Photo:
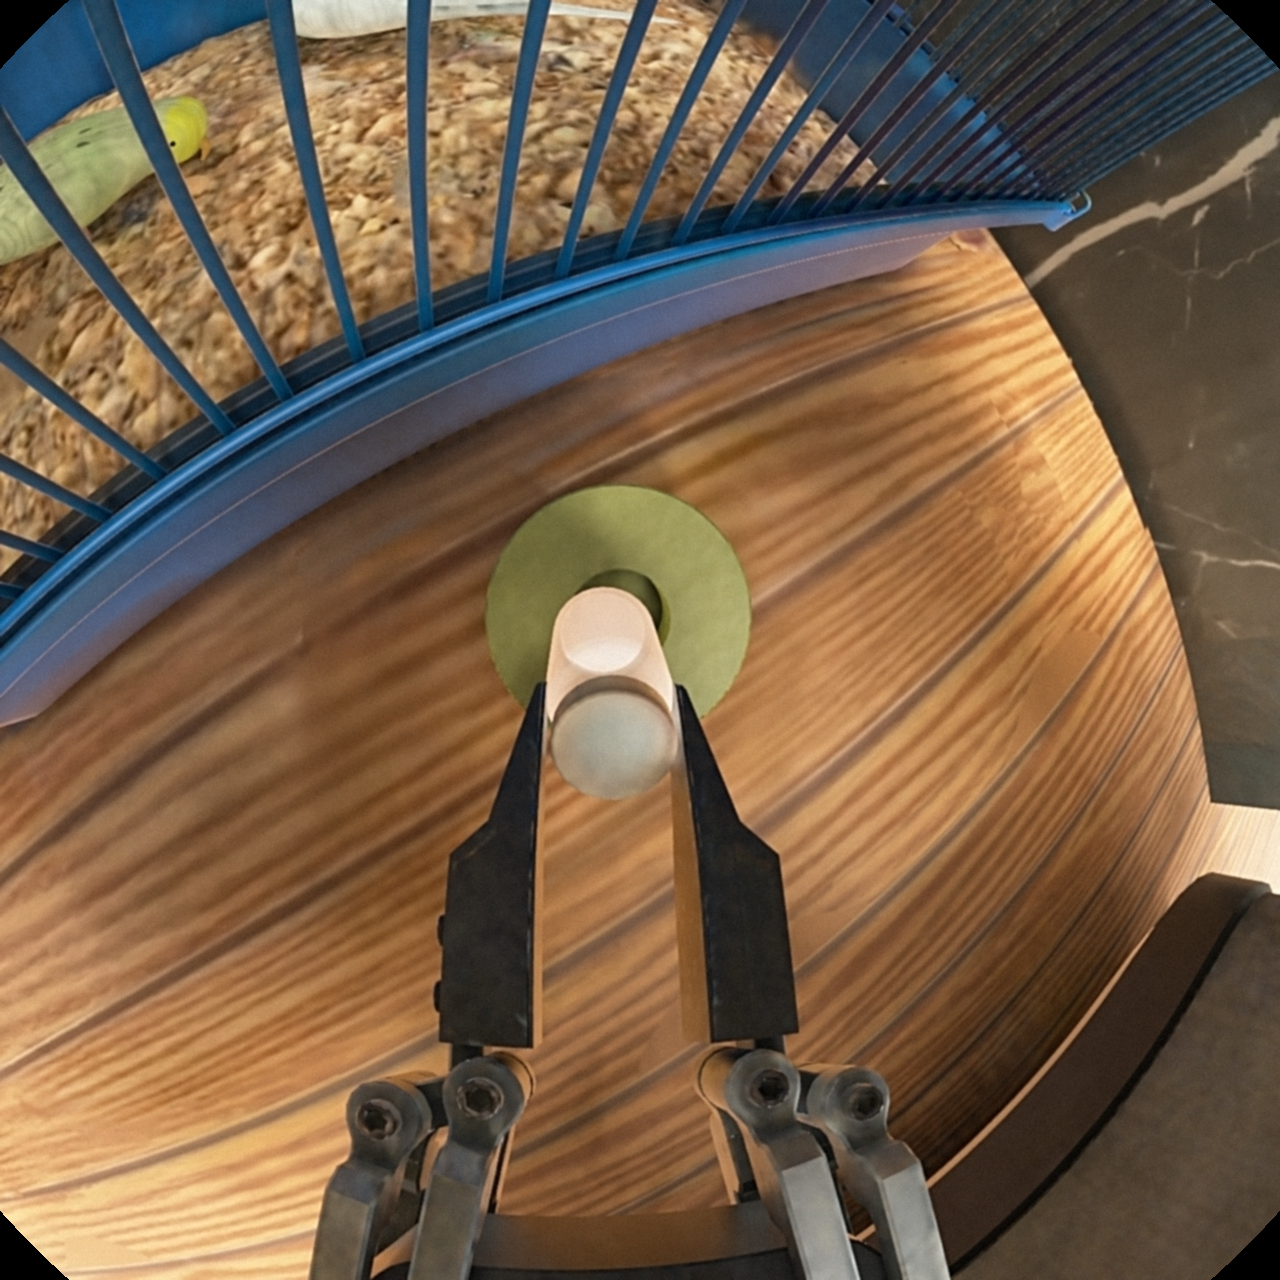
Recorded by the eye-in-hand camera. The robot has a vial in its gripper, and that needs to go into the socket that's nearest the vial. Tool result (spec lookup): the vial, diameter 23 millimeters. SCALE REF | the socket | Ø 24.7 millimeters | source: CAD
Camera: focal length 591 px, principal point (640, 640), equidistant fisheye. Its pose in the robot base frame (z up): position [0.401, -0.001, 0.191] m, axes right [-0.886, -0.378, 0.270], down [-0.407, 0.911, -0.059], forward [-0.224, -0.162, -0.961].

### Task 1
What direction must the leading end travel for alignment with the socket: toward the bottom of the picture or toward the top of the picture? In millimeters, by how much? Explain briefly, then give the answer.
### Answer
Leading end at (603, 633), socket at (619, 620)
Gap along the axis ≈ 5.6 mm
Pushed straight in, it lands at (603, 629)
Its miss has a component of 9.3 px toward the bottom of the picture
Scale that way ≈ 4.11 px/mm
Offset = 9.3 / 4.11 = 2.3 mm
Answer: 2.3 mm up
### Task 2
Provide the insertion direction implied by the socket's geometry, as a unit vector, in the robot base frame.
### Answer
[-0.09, -0.29, -0.95]
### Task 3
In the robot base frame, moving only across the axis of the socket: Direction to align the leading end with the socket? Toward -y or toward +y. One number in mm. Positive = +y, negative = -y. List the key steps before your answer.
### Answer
Move to the right ≈ 3.9 mm, along [-0.89, -0.40, 0.21]
Move toward the bottom of the picture ≈ -2.3 mm, along [-0.44, 0.87, -0.22]
y: 3.9 × -0.4 + -2.3 × 0.87 = -3.6 mm
Answer: -3.6
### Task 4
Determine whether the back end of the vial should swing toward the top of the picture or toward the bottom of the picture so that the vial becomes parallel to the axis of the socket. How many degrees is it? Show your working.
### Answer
Leading end at (603, 633)
50 mm back along its center line: (613, 743)
If it were straight, that would be at (606, 685)
The difference has a component of 59.8 px toward the bottom of the picture
At about 6.3 px/mm, that's 59.8 / 6.3 = 9.5 mm
Its back end leans asin(9.5 / 50) = 11° that way, so its leading end points toward the top of the picture
Answer: 11° up
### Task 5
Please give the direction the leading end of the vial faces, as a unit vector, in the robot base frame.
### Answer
[0.01, -0.44, -0.90]
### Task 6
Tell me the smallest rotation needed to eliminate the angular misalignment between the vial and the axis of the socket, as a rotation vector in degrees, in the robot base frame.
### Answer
[9, 5, -3]
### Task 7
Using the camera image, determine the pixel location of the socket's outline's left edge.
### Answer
(567, 620)
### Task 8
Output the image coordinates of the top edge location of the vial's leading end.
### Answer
(603, 585)
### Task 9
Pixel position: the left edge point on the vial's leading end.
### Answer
(554, 634)
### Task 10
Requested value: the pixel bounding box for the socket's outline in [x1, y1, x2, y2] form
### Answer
[568, 569, 670, 670]
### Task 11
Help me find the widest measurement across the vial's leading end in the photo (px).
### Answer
98
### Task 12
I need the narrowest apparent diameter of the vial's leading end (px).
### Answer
92
